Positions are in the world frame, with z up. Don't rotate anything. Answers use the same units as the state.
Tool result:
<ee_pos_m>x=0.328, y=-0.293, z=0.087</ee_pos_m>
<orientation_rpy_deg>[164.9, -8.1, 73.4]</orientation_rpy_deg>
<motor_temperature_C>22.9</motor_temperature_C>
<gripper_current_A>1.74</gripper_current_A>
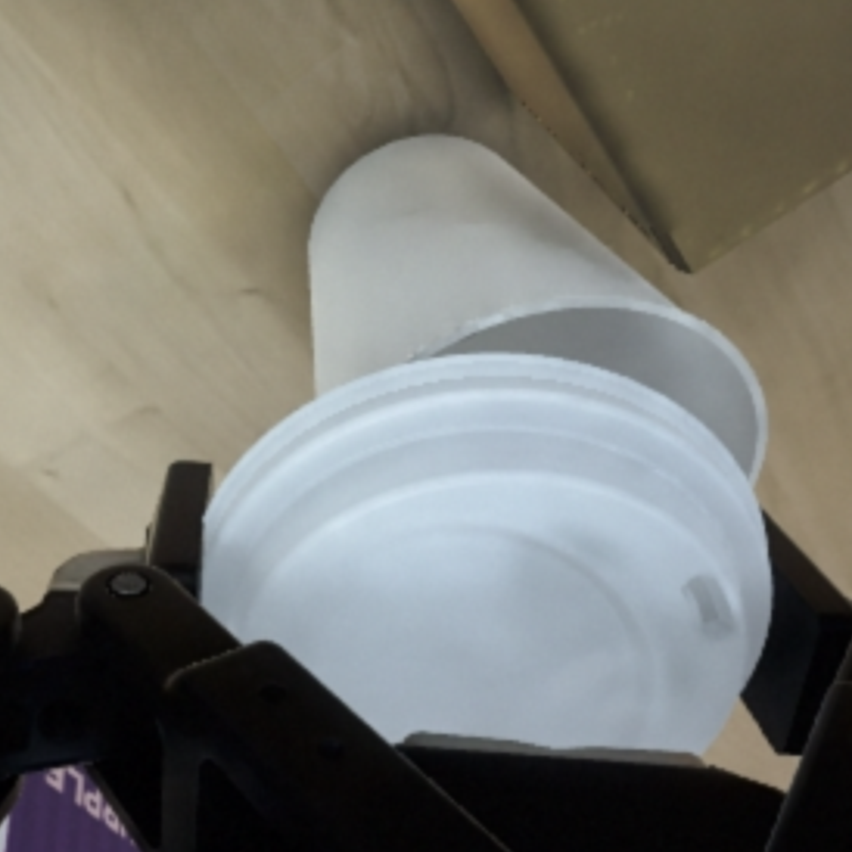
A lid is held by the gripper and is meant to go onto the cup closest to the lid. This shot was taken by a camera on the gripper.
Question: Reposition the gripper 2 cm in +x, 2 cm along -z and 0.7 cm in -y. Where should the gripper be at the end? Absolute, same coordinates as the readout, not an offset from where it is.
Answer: x=0.348, y=-0.300, z=0.067
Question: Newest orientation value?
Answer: [164.9, -8.1, 73.4]
